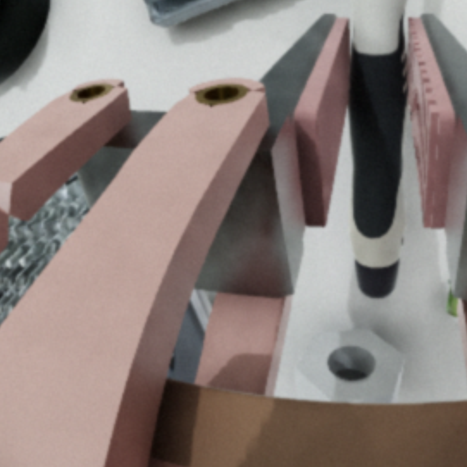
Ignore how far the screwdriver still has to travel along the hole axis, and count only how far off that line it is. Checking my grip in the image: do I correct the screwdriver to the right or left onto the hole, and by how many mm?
Left, 5.8 mm

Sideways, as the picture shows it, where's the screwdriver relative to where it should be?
Too far right

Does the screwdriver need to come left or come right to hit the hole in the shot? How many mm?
Left, 5.8 mm

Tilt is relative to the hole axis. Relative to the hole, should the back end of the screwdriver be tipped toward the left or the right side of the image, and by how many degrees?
Toward the right side, 4.2 degrees

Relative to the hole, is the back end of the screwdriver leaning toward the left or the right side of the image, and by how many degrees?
Toward the left side, 4.2 degrees

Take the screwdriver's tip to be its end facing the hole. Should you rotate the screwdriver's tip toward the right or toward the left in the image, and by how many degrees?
Toward the left, 4.2°

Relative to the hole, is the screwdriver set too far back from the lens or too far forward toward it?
Too far back from the lens, 8.2 mm.
